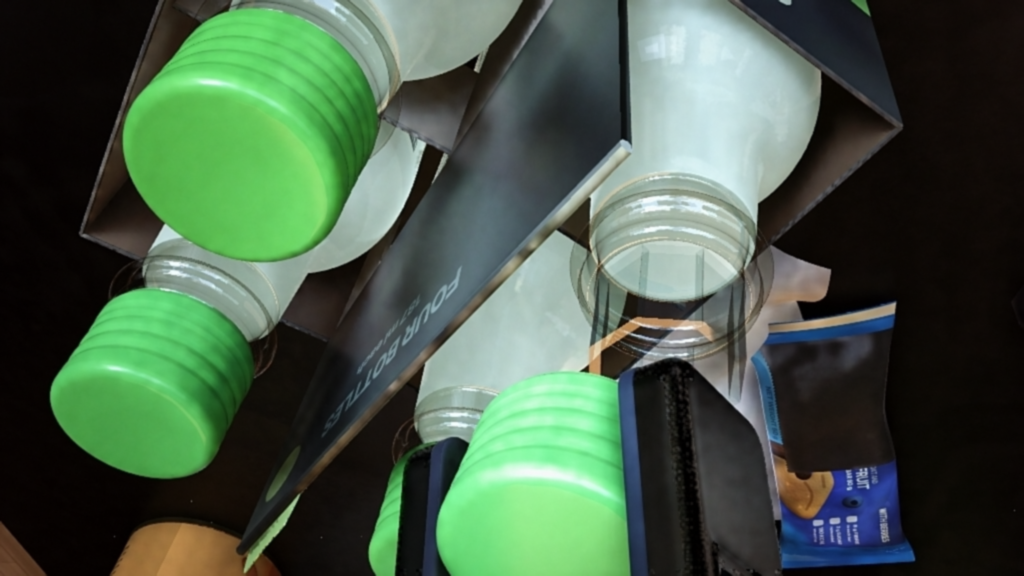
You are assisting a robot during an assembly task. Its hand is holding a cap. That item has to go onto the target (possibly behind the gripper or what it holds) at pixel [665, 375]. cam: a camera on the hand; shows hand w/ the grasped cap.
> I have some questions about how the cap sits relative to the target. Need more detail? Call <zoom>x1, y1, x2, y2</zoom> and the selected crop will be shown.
<zoom>340, 116, 800, 576</zoom>
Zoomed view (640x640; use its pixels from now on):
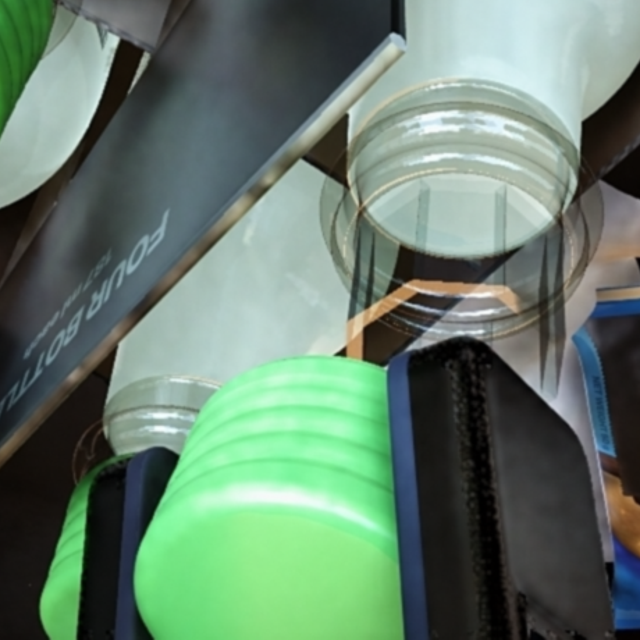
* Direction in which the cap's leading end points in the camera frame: [0.25, -0.50, 0.83]
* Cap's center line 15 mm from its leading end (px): (299, 602)
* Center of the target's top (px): (452, 361)

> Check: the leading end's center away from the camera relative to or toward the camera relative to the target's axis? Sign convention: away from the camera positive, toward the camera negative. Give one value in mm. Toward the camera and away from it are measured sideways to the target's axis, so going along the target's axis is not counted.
2
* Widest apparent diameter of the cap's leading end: 305 px
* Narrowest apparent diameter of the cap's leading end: 229 px
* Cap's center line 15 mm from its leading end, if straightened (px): (317, 628)

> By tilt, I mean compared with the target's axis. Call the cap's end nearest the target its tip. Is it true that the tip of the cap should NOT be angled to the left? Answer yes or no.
no

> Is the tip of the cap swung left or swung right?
It's swung right.
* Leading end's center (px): (337, 473)

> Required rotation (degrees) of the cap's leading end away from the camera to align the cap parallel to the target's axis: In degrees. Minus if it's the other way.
-10

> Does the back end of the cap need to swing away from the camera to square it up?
Yes
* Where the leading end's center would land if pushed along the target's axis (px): (351, 364)
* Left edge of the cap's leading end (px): (191, 447)
